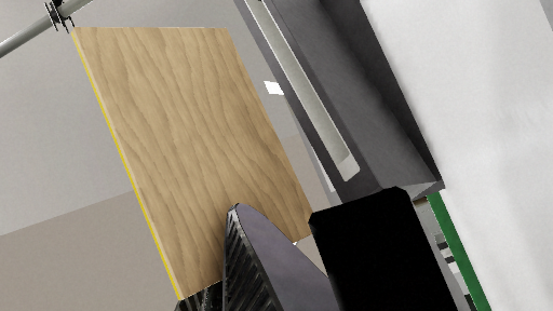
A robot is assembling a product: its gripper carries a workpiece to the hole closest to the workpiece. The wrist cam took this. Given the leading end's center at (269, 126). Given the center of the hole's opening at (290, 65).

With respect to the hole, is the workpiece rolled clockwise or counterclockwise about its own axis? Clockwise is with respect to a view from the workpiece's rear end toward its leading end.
Clockwise
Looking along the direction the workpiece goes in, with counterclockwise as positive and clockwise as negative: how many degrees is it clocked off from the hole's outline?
-11°
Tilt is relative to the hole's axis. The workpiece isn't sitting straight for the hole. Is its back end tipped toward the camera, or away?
Toward
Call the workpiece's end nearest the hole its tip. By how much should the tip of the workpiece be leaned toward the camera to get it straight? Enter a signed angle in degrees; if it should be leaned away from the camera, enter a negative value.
4°
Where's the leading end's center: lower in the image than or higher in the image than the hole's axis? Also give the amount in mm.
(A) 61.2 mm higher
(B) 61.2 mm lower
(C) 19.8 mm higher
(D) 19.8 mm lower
D
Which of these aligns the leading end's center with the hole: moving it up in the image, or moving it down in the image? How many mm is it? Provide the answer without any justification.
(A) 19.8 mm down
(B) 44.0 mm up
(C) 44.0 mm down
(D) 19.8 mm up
D
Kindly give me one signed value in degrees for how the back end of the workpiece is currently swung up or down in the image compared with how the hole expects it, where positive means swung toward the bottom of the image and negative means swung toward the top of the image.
+10°
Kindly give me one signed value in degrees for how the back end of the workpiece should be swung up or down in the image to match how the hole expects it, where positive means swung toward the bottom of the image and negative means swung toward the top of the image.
-10°
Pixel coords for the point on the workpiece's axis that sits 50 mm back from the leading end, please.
(123, 157)
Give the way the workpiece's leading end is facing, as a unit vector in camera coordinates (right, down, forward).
[0.69, -0.20, 0.70]
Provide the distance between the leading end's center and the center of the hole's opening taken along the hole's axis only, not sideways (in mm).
8.5 mm
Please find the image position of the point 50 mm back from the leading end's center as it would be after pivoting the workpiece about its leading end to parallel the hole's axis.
(116, 121)
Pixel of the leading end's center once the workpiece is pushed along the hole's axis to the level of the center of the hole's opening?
(288, 126)
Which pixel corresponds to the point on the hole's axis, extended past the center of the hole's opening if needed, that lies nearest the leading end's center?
(271, 62)
